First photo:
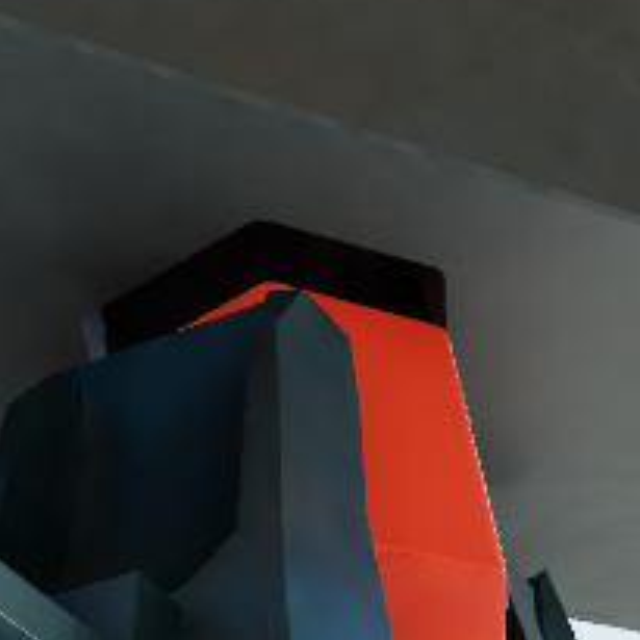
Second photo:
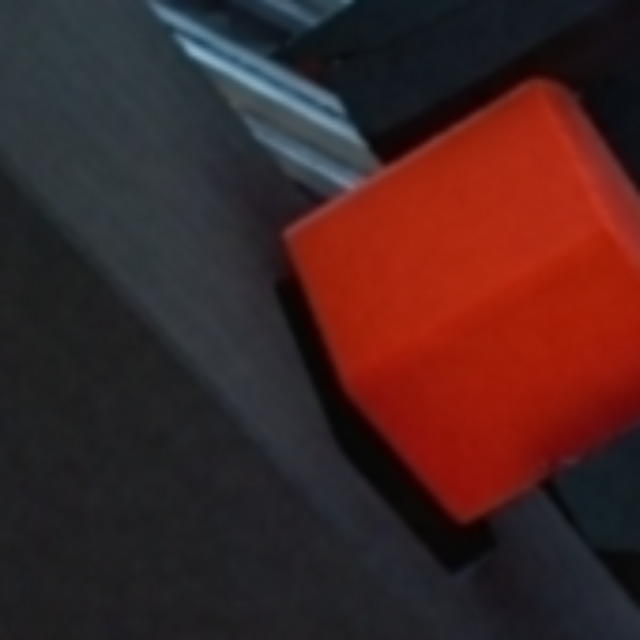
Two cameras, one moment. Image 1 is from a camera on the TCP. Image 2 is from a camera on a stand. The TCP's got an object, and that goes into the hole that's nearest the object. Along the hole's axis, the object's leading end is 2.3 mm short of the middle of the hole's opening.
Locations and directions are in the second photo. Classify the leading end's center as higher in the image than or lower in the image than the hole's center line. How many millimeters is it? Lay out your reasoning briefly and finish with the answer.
Leading end at [394, 368], hole at [390, 419]
Gap along the axis ≈ 2.3 mm
Pushed straight in, it lands at [373, 381]
Its miss has a component of 41.5 px up in the image
Scale that way ≈ 10.9 px/mm
Offset = 41.5 / 10.9 = 3.8 mm
Final answer: Higher, 3.8 mm

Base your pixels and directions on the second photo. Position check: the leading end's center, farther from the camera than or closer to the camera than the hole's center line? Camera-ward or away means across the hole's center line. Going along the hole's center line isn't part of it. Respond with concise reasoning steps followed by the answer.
The second photo: leading end at [394, 368], hole at [390, 419]
The first photo: leading end at [282, 417], hole at [274, 366]
Let g be the gap along the axis, d the offset away from the second photo's camera, and s the offset downward in the second photo
s ≈ -3.8 mm
In the second photo it looks 2.8 mm out along the axis: 0.96 g + 0.27 d = 2.8
In the first photo it looks 0.1 mm across the axis (right is positive): -0.85 d - 0.52 s = 0.1
Solving: g = 2.3 mm, d = 2.2 mm
Final answer: Farther
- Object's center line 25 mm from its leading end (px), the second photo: [623, 231]
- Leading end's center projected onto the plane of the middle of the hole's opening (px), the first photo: [279, 398]
